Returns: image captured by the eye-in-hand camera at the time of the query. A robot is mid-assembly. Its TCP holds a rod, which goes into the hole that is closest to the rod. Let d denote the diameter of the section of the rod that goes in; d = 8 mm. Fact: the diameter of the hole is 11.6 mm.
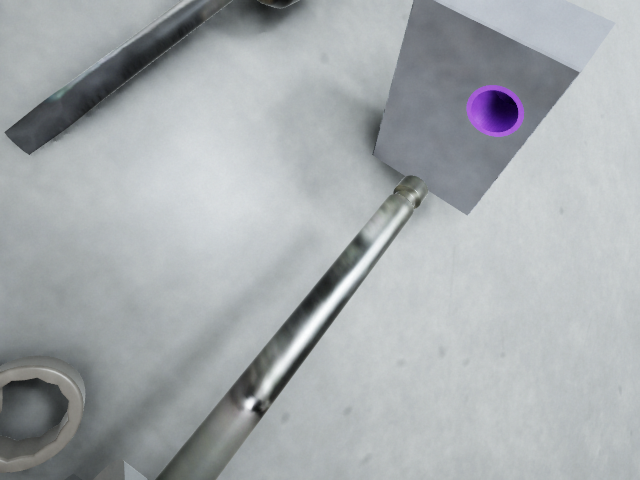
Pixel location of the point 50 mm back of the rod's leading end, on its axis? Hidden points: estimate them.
(304, 328)
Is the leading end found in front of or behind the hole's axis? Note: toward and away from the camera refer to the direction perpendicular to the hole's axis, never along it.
behind
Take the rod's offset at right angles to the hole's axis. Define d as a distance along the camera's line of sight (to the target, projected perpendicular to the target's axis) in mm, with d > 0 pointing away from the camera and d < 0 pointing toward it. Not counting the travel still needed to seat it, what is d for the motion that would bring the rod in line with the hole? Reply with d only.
-17.2
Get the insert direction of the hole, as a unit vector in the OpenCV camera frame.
[0.63, -0.68, 0.38]
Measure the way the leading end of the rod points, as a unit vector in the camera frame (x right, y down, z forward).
[0.58, -0.65, 0.49]
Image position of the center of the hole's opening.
(493, 112)
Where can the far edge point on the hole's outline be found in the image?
(481, 127)
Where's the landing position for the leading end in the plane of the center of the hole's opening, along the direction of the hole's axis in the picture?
(449, 145)
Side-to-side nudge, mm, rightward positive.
3.3 mm
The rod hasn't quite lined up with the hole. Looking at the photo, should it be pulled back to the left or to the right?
It should be pulled back to the right.
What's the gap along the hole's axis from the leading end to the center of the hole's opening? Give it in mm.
19.2 mm
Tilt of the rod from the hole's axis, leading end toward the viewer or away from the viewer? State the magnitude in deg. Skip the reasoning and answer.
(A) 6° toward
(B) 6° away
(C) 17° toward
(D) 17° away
B
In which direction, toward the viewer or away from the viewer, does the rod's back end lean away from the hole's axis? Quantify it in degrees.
toward, 6°
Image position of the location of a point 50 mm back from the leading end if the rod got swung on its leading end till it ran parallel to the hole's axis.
(295, 328)
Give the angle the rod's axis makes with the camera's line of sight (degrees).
46°
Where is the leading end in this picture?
(414, 186)
